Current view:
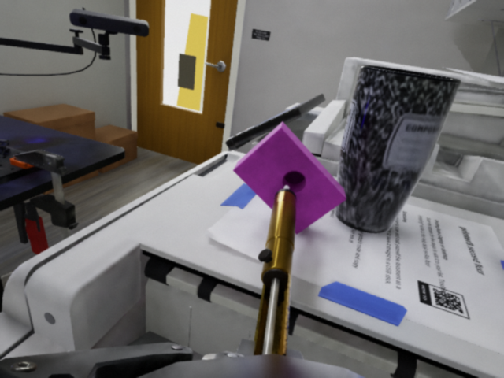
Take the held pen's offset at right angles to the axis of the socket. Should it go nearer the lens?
Yes
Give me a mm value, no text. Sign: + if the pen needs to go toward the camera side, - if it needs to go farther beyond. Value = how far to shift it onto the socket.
6.1
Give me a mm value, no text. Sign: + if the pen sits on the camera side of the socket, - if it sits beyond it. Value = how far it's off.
-6.1
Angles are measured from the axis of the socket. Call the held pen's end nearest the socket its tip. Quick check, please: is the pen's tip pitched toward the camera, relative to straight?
Yes
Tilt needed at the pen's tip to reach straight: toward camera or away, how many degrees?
Away, 3°
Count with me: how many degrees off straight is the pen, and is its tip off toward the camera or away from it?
3 degrees, toward the camera.
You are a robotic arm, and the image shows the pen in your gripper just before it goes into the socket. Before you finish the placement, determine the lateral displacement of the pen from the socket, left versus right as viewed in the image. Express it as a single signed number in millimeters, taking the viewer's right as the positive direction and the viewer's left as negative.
-6.2 mm
